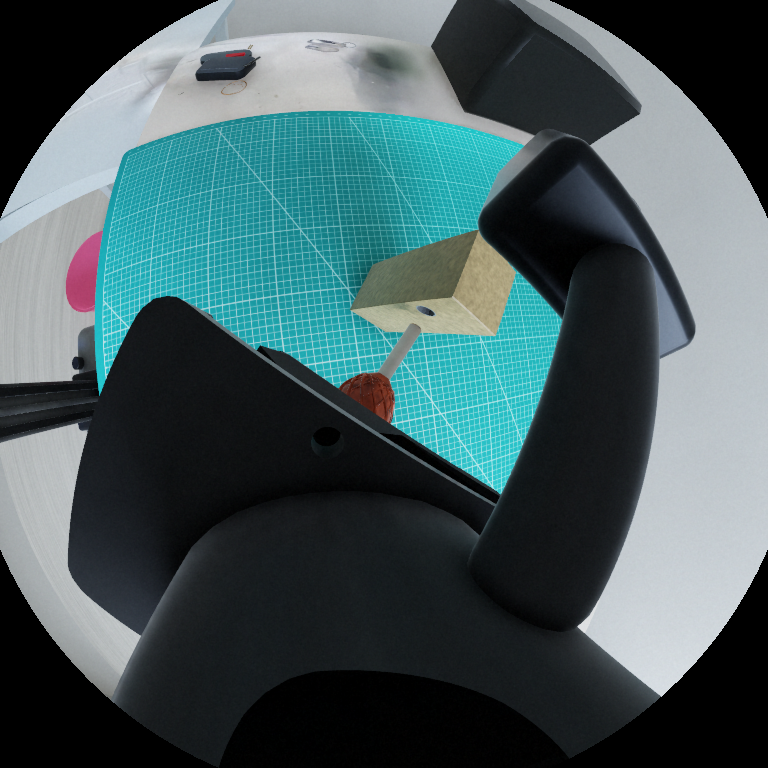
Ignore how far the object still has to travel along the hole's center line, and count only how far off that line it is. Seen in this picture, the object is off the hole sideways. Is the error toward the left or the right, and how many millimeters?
Toward the left, 1 mm
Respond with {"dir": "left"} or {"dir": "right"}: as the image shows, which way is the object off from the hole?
{"dir": "left"}
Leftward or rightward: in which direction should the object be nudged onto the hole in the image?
Rightward
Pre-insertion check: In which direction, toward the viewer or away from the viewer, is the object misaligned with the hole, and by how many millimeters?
Away from the viewer, 4 mm
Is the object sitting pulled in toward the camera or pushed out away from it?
Pushed out away from the camera, 4 mm.
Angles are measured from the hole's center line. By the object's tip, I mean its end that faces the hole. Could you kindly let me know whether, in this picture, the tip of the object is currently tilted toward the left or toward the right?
The tip is tilted toward the right.
